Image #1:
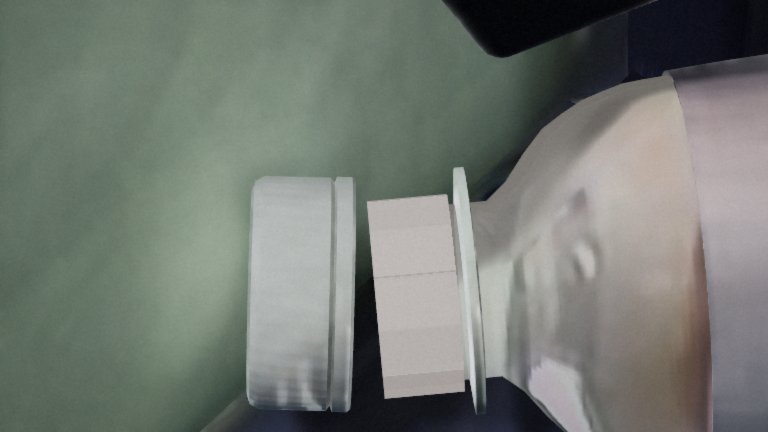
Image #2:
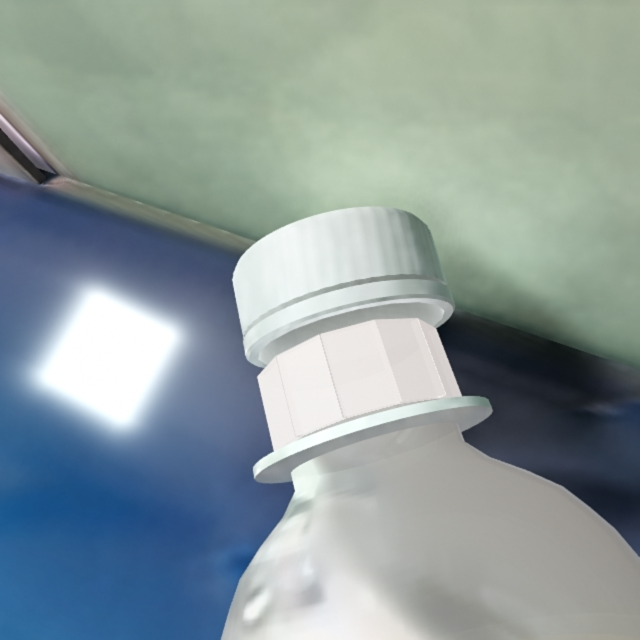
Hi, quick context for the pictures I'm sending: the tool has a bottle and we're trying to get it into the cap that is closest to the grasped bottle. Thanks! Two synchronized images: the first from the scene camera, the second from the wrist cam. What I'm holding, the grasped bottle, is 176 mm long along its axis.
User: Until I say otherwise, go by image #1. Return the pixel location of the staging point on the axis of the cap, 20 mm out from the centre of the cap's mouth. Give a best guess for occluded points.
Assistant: (473, 296)
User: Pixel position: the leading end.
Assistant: (375, 299)
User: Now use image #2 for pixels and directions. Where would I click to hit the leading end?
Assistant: (347, 360)
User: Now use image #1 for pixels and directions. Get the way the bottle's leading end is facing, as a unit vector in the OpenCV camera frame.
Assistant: [-1.00, 0.09, 0.00]
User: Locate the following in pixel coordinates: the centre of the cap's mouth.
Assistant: (352, 294)
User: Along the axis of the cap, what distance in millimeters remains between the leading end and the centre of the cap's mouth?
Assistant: 3.8 mm
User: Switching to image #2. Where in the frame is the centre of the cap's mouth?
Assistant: (351, 338)
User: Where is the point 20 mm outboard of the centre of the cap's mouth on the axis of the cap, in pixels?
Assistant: (379, 447)
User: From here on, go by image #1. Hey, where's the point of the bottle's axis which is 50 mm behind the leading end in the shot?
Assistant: (677, 271)
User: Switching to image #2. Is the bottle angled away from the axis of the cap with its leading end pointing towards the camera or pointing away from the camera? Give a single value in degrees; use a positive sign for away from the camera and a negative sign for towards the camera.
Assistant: 6
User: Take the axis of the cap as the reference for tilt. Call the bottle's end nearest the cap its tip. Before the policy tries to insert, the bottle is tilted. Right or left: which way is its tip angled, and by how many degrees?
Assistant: Left, 3 degrees
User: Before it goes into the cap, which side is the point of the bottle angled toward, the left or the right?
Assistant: It's angled toward the left.
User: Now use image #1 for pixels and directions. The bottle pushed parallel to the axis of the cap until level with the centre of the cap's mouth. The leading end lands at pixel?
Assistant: (352, 298)
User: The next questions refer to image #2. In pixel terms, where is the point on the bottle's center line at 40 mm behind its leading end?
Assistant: (420, 602)
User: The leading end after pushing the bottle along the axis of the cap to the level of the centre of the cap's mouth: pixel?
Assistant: (342, 340)
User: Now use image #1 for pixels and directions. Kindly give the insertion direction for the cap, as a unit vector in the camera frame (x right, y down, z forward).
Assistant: [-1.00, -0.02, -0.03]
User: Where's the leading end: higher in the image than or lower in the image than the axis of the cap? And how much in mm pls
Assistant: lower, 0.8 mm
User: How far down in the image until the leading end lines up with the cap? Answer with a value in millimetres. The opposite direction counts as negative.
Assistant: -0.8
